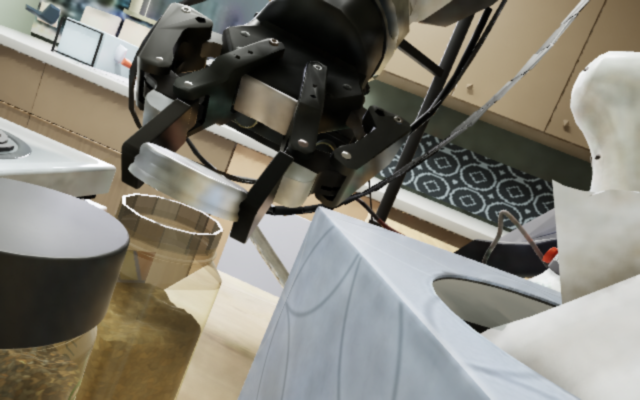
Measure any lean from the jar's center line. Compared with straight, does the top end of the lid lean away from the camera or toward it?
away
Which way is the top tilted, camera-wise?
Away from the camera.
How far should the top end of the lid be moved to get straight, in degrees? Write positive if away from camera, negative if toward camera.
-5.9°
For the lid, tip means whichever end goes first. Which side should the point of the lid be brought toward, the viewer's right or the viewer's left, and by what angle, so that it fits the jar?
The viewer's right, 6.8°
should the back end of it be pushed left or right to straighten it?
left
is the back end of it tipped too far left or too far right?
right
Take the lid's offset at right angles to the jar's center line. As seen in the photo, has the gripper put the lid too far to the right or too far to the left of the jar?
It has put it too far to the right.
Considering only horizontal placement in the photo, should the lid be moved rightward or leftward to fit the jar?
It should be moved leftward.
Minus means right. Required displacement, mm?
1.7 mm
